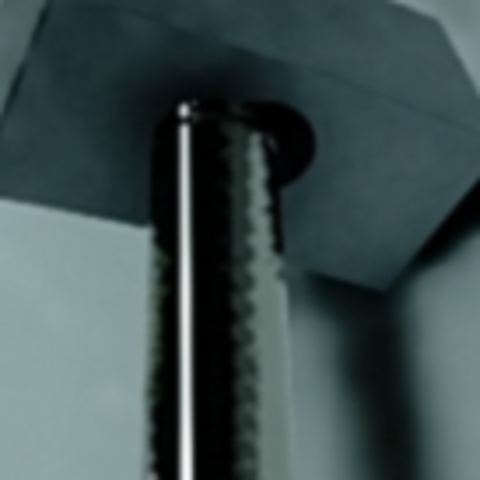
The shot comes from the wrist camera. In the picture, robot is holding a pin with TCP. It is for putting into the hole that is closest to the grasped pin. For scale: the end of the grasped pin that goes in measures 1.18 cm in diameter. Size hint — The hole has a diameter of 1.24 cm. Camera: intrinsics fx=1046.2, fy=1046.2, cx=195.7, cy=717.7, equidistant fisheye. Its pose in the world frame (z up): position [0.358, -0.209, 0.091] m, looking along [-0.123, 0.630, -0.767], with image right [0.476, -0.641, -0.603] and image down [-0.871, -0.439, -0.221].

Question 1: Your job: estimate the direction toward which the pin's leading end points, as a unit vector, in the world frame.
[0.79, 0.61, -0.02]
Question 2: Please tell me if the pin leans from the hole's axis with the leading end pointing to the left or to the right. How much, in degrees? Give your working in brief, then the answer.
Leading end at (214, 143)
30 mm back along its center line: (217, 387)
If it were straight, that would be at (264, 370)
The difference has a component of 50.9 px to the left
At about 12.6 px/mm, that's 50.9 / 12.6 = 4.0 mm
Its tail end leans asin(4.0 / 30) = 8° that way, so its leading end points to the right
So: right, 8°
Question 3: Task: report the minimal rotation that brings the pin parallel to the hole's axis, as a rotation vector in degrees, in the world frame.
[1, -1, 8]
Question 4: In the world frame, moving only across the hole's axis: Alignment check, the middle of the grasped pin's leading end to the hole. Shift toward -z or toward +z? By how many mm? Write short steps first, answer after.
Move to the right ≈ 3.8 mm, along [0.65, -0.64, -0.42]
Move further from the camera ≈ 4.0 mm, along [-0.30, 0.30, -0.91]
z: 3.8 × -0.42 + 4.0 × -0.91 = -5.2 mm
So: -z, 5.2 mm
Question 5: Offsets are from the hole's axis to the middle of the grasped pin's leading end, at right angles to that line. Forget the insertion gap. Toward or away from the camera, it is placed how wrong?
Too much toward the camera
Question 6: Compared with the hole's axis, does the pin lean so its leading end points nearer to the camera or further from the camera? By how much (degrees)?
nearer, 2°
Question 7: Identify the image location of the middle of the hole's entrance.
(255, 149)
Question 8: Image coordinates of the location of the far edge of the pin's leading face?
(225, 185)
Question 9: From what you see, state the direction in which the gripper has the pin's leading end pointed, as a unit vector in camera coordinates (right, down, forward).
[0.00, -0.95, 0.30]
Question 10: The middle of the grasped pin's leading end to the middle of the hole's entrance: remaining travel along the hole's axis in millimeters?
2.5 mm
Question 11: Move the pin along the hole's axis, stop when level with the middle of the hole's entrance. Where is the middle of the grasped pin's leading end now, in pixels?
(210, 128)
